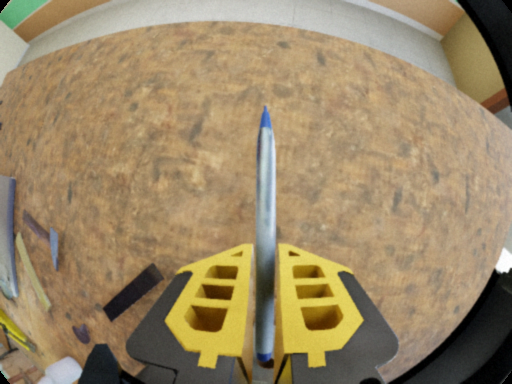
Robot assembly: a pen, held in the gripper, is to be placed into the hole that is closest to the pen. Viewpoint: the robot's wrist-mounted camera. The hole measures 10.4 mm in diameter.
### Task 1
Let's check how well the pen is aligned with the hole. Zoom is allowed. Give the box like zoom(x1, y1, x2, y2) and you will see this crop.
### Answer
zoom(210, 284, 310, 384)
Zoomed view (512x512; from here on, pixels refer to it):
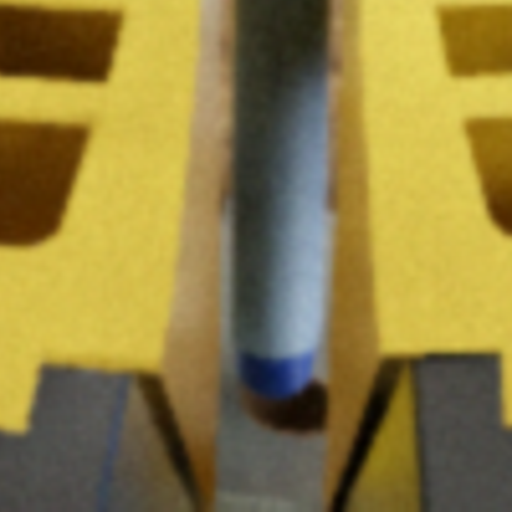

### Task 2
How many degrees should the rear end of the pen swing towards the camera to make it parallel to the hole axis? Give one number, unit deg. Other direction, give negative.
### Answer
-3

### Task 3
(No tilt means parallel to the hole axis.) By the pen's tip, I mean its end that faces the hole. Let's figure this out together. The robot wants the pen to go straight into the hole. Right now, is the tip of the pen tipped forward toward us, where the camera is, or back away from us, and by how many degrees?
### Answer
Back away from us, 3 degrees.

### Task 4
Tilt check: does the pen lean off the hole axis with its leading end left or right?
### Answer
Right

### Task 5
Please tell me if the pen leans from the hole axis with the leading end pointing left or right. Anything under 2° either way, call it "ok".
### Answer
Right

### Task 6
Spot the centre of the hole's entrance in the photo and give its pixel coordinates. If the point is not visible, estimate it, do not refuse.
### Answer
(294, 403)

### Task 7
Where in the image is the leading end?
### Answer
(274, 381)

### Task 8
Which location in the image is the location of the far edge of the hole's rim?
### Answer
(300, 376)

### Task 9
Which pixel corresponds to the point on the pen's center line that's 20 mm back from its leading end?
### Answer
(277, 236)

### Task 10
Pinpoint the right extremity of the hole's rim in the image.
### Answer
(343, 413)

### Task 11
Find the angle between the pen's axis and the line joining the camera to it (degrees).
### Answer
50

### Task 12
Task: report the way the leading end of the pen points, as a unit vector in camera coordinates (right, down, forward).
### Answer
[0.00, 1.00, -0.07]

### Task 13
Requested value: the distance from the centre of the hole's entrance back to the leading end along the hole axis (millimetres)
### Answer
2

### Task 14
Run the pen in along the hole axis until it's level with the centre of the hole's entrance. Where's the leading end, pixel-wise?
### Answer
(270, 396)
